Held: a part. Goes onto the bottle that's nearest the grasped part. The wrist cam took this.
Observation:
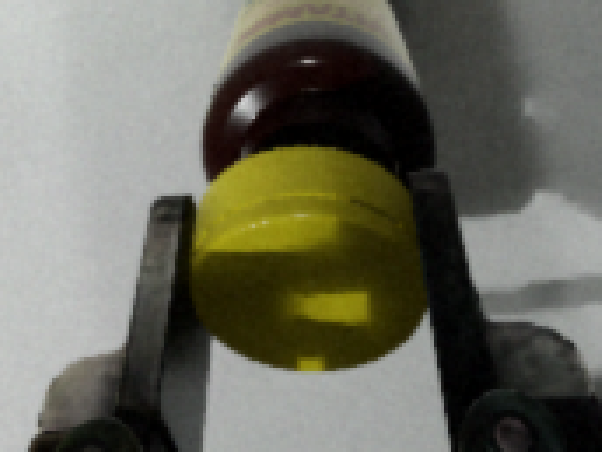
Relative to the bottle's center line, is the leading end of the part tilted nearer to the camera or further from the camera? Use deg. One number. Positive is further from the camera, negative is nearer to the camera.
-19.4
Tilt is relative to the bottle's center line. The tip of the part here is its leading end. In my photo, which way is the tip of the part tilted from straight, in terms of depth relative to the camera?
Toward the camera
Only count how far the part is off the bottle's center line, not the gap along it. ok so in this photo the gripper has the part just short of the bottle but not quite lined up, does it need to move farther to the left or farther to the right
farther to the right
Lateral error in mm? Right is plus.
-2 mm
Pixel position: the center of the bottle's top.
(318, 201)
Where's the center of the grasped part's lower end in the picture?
(307, 228)
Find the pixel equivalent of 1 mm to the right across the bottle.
5.3
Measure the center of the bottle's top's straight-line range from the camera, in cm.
16.1 cm
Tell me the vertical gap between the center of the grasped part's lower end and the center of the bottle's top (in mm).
9
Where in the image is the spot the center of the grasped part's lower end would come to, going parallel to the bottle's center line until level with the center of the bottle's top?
(308, 202)
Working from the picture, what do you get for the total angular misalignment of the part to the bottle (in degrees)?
19.4
